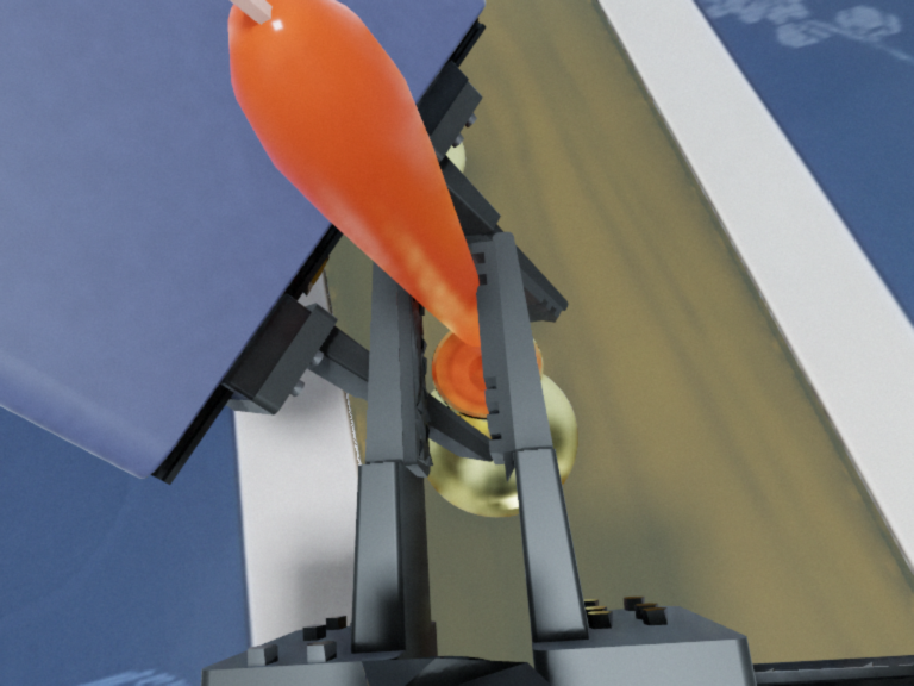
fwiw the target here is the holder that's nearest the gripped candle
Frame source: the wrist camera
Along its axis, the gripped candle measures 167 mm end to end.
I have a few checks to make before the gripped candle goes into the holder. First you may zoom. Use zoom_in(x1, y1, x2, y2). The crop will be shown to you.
zoom_in(320, 190, 610, 480)
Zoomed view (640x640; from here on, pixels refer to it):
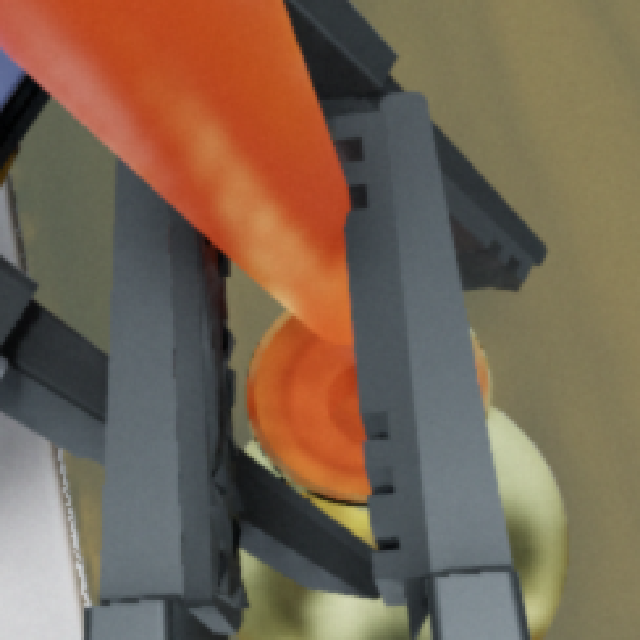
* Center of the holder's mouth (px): (366, 386)
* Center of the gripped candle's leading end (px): (343, 304)
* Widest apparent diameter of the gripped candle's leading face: 82 px
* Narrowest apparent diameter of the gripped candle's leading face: 80 px
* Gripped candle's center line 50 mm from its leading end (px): (315, 262)
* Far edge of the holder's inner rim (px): (352, 291)
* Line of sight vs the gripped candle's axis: 6 degrees
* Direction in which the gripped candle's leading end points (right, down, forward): [0.09, 0.06, 0.99]
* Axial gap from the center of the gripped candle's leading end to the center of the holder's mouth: 0.45 cm
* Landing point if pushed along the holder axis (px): (346, 319)
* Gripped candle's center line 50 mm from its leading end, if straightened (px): (310, 89)
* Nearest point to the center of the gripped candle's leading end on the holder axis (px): (364, 372)

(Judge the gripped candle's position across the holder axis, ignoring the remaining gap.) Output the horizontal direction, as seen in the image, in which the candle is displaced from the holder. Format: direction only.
left

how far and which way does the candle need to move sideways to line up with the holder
1.5 mm right

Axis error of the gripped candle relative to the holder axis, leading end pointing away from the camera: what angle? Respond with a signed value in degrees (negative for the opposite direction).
+23

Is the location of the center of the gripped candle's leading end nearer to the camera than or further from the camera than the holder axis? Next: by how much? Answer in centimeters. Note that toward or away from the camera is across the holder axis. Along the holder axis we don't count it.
Further, 1.11 cm

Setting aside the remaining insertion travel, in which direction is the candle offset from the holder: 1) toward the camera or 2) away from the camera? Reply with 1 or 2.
2
